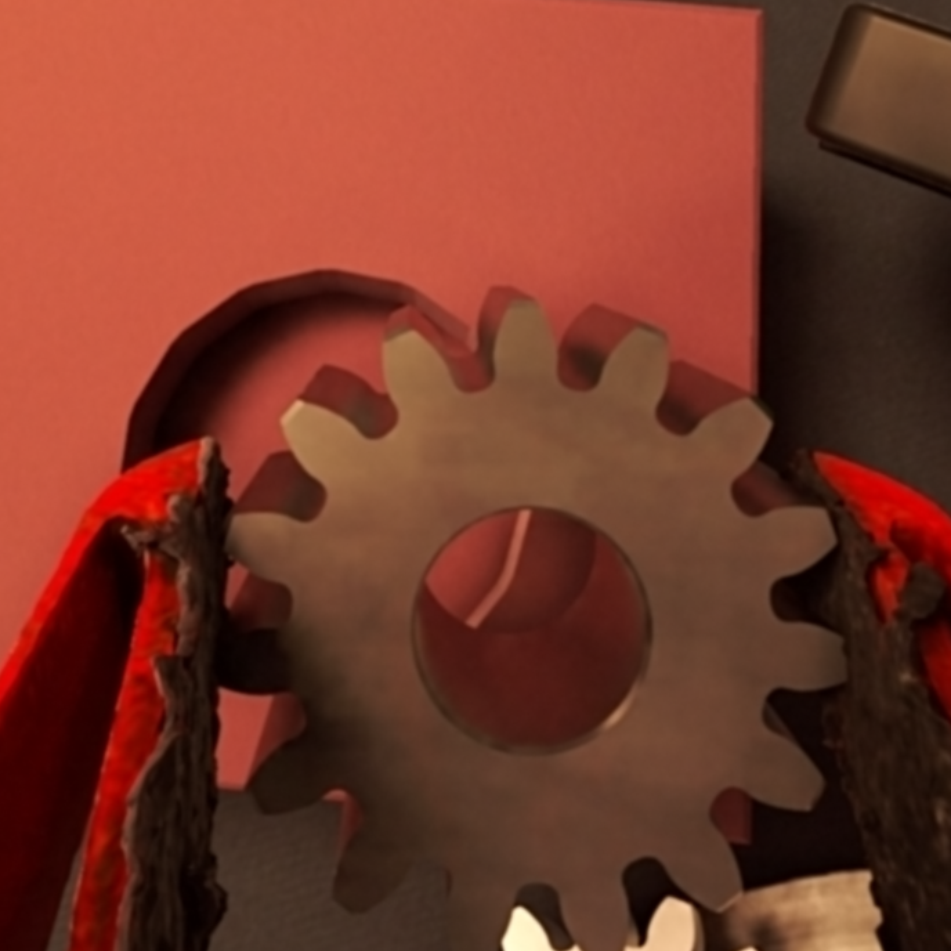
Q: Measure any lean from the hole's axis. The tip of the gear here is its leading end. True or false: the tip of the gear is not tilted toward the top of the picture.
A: False
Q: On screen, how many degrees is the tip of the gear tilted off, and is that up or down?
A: 12°, up
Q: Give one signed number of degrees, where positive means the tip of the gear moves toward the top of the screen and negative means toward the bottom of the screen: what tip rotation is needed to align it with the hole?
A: -12
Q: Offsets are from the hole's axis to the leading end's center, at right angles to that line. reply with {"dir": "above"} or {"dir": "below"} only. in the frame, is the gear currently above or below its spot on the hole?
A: {"dir": "below"}
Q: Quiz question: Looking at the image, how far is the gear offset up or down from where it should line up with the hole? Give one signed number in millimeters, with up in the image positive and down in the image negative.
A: -6.0 mm
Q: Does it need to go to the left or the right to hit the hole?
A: left
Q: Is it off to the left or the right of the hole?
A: right
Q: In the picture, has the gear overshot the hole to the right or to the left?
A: It has overshot to the right.
